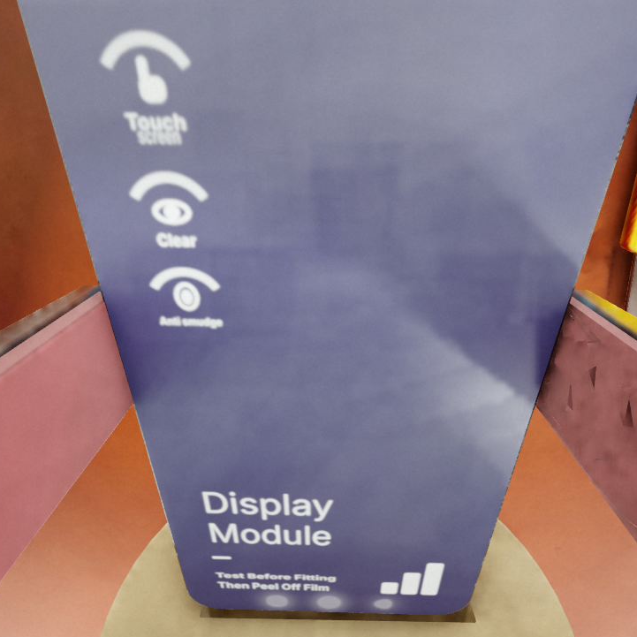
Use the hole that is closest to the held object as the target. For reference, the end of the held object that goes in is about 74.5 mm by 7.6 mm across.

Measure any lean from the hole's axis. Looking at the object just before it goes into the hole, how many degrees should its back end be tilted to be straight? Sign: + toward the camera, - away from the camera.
-4°

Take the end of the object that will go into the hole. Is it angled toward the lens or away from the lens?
Away from the lens

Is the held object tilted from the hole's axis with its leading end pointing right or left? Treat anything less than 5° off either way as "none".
none

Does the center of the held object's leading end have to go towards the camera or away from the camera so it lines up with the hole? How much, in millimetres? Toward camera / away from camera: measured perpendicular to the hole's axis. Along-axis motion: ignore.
0 mm
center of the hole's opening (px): [337, 604]
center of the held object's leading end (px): [328, 599]
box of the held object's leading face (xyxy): [209, 584, 450, 616]
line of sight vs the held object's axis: 28°
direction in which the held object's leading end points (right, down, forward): [-0.01, 0.85, 0.53]
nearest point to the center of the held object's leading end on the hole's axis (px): [337, 600]
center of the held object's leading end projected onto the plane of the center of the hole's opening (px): [328, 604]
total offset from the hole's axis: 3 mm
